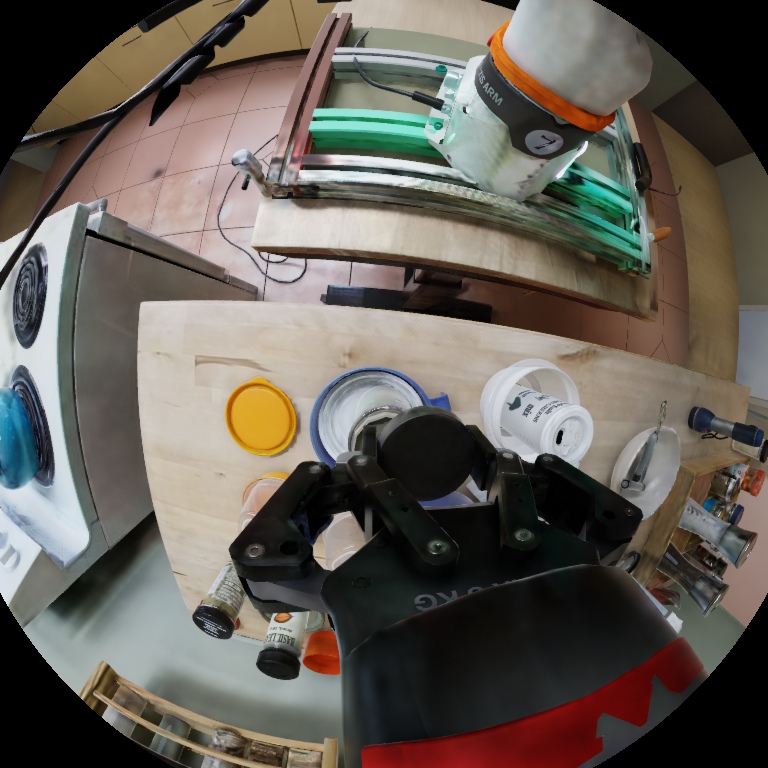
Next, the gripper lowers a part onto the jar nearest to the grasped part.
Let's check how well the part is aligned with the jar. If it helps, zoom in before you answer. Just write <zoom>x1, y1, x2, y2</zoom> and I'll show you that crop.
<zoom>320, 330, 530, 540</zoom>
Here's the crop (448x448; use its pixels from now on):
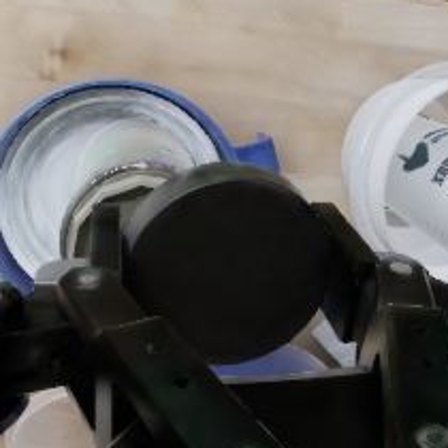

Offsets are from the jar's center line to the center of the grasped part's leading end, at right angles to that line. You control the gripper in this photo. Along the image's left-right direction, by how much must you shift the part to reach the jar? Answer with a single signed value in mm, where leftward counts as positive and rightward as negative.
+19.2 mm

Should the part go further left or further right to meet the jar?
left

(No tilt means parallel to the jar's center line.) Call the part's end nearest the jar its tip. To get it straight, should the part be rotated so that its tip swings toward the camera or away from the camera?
Away from the camera

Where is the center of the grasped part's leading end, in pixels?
(221, 256)

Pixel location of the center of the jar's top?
(145, 256)

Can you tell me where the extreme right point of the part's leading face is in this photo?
(316, 226)

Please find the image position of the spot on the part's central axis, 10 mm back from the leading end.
(229, 274)

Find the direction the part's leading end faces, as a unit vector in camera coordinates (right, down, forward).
[-0.06, -0.23, 0.97]

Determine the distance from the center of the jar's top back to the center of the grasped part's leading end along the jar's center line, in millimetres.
20.1

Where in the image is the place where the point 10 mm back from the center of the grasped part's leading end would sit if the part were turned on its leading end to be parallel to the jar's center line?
(228, 271)
